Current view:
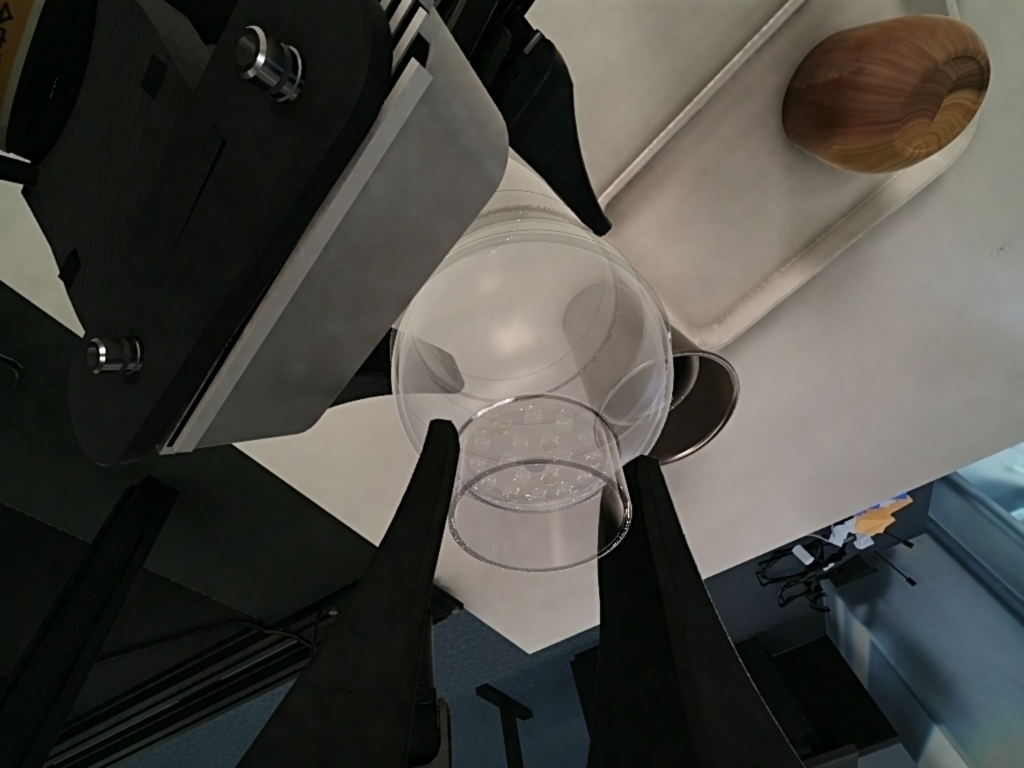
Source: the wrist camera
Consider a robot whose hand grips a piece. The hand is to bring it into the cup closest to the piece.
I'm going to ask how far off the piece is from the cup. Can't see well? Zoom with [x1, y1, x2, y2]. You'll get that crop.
[300, 30, 810, 540]
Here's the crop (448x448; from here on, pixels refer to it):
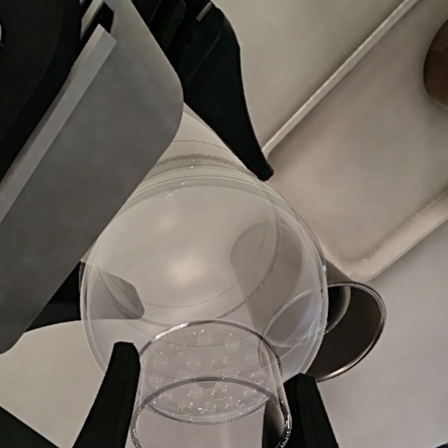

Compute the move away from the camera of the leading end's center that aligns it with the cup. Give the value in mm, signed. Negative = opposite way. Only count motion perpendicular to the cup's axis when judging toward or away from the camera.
6

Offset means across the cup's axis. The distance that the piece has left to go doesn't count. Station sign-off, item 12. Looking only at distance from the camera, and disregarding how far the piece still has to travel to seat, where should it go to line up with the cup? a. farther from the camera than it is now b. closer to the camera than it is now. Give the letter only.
a

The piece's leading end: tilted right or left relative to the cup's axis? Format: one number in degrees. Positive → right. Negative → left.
10

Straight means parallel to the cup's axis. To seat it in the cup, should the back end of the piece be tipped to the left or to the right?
right
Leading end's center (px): (200, 269)
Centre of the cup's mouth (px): (189, 252)
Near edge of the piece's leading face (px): (162, 171)
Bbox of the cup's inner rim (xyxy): [97, 159, 277, 324]
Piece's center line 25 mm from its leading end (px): (202, 307)
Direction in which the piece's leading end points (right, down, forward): [0.00, -0.61, 0.79]
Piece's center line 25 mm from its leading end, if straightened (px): (215, 306)
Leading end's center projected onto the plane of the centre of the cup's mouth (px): (188, 240)
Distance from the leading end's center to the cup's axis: 6 mm
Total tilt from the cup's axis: 10°
